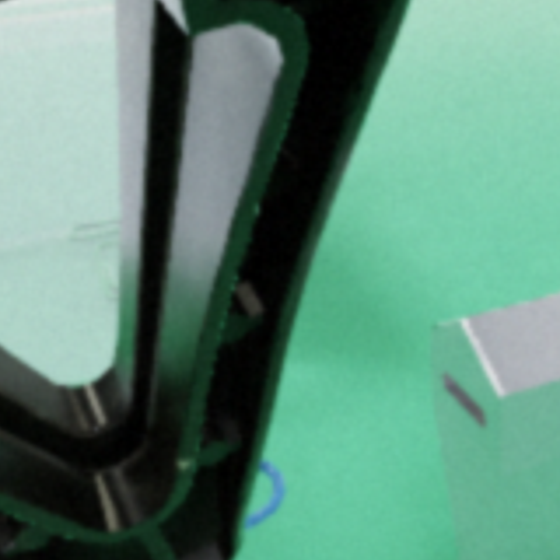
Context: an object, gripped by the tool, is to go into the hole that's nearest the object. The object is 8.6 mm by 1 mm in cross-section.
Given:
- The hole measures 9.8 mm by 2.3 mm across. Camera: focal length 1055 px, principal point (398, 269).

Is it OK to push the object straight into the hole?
No. Swing the object's back end 6° up in the image and 5° toward the camera, pivoting on its leading end. Twist it 12° counterclockwise, as seen from its back end. Shift the object 2.3 mm up in the image and 3.4 mm toward the camera. Then slide it straight in.
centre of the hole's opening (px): (463, 398)
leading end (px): (283, 475)
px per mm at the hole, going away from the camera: 3.6
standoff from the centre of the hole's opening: 19.5 mm
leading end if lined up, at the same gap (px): (283, 450)
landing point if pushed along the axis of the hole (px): (458, 423)
